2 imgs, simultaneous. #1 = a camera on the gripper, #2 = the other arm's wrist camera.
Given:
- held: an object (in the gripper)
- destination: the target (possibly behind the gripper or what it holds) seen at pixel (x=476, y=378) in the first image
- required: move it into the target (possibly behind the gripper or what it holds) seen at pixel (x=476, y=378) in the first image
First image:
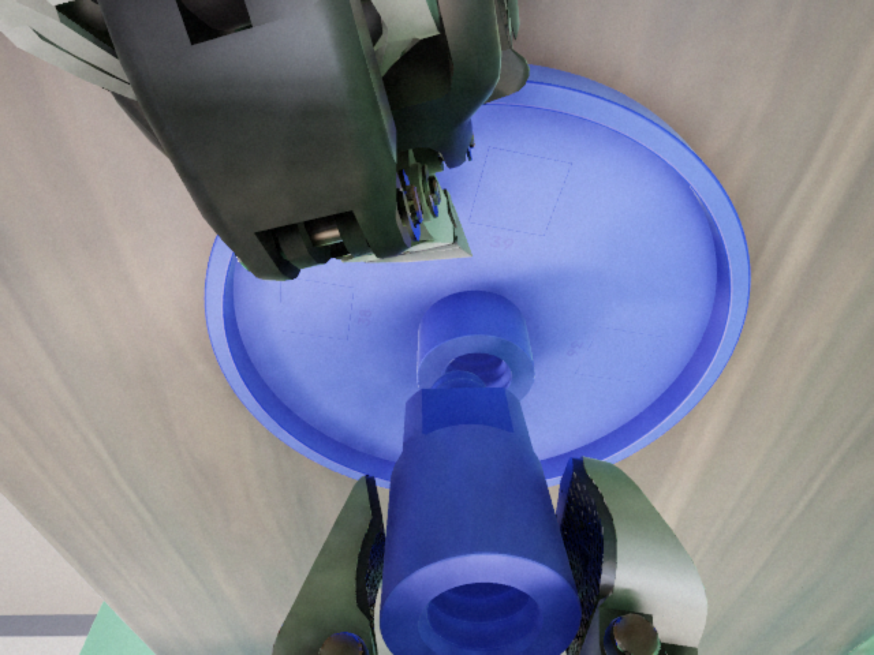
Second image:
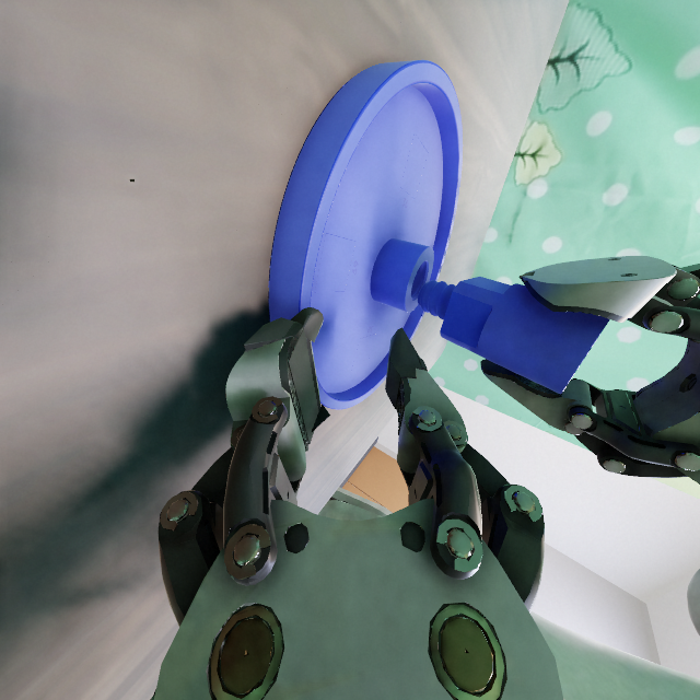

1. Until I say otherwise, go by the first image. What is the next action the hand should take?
Tilt the object's rear end 2° left and 14° to the far side, pivoting on its leading end. Shift the object 7.0 mm right. Then slide it straight in.
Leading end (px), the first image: (457, 389)
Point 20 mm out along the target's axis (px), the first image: (479, 420)
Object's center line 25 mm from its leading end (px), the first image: (461, 433)
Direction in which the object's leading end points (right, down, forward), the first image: [-0.02, -0.45, 0.89]
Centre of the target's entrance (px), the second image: (419, 281)
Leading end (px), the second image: (424, 293)
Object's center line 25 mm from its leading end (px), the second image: (459, 306)
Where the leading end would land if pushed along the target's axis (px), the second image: (417, 291)
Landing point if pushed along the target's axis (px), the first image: (457, 378)
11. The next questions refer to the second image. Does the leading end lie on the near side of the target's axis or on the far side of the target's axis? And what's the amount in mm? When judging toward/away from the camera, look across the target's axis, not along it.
2.3 mm to the far side
